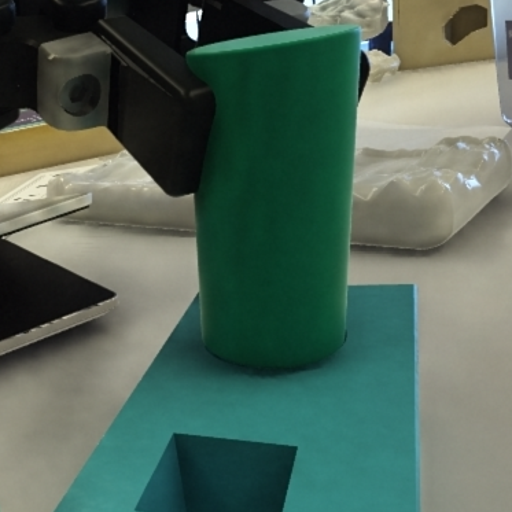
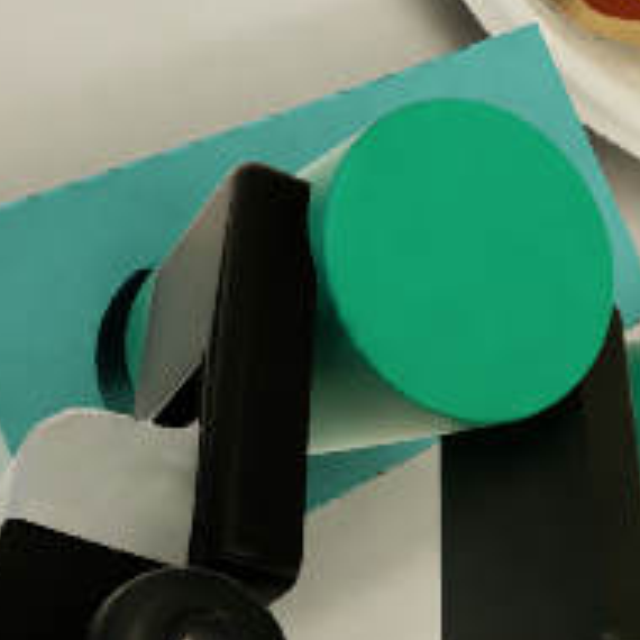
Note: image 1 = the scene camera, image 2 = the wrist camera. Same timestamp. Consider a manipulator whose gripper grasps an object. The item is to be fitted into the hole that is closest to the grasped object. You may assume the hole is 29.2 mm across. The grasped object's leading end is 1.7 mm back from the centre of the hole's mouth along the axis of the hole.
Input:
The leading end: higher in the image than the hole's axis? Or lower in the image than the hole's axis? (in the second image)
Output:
higher

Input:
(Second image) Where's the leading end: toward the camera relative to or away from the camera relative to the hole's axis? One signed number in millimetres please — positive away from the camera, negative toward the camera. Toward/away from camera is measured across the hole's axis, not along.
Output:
3.0

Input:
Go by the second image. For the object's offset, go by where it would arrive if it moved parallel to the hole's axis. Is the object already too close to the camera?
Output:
No

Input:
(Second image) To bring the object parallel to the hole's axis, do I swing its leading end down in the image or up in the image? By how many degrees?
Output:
up, 4 degrees

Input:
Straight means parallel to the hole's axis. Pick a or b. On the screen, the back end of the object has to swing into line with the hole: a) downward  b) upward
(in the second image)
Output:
a
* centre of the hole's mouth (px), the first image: [272, 335]
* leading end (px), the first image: [270, 334]
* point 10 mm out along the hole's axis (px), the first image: [268, 293]
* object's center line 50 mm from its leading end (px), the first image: [269, 89]
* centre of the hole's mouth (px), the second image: [208, 363]
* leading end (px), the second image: [234, 351]
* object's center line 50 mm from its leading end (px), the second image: [431, 275]
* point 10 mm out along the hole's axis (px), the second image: [238, 359]
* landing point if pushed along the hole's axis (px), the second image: [229, 352]
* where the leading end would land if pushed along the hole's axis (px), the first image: [271, 341]
